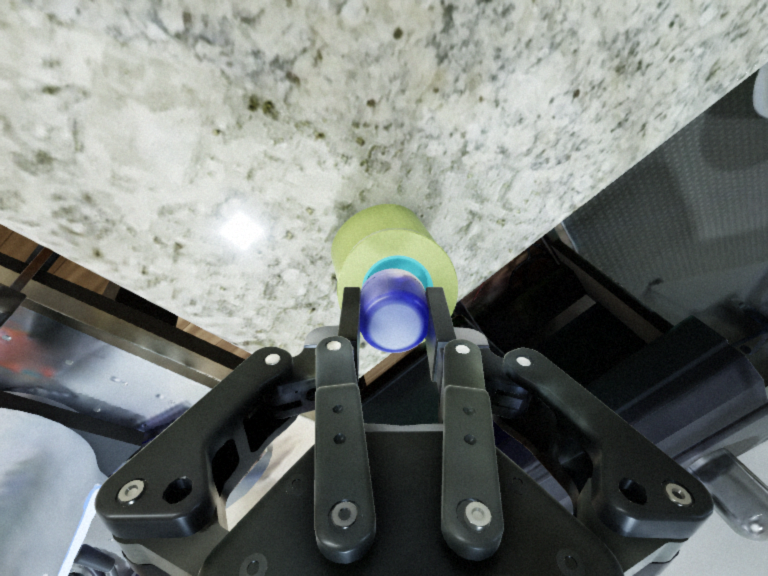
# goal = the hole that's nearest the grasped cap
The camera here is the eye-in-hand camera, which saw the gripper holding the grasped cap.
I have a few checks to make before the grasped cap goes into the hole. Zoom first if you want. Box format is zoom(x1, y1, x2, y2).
zoom(290, 220, 440, 370)
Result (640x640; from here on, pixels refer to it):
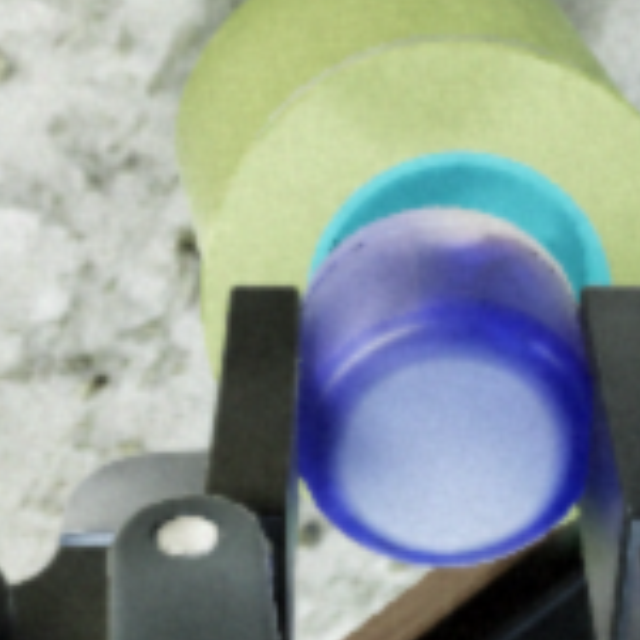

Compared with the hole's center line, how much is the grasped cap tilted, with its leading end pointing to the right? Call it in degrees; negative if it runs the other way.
-1

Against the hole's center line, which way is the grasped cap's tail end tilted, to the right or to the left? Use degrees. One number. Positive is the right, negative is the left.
1

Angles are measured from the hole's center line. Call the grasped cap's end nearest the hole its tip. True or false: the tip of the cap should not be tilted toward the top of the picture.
True

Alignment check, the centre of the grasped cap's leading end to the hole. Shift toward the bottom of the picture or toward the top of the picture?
Down

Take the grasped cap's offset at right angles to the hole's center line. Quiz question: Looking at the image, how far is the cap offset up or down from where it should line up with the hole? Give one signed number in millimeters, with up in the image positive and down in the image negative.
+3 mm

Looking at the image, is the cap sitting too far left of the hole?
Yes

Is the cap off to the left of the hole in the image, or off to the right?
It's off to the left.
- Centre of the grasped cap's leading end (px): [437, 337]
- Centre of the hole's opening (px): [459, 303]
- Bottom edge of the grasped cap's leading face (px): [435, 459]
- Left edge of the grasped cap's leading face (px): [294, 338]
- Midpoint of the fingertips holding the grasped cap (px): [442, 365]
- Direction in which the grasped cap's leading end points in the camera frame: [-0.03, -0.44, 0.90]
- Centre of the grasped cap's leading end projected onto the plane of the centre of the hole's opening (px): [431, 280]
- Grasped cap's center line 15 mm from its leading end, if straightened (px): [441, 374]
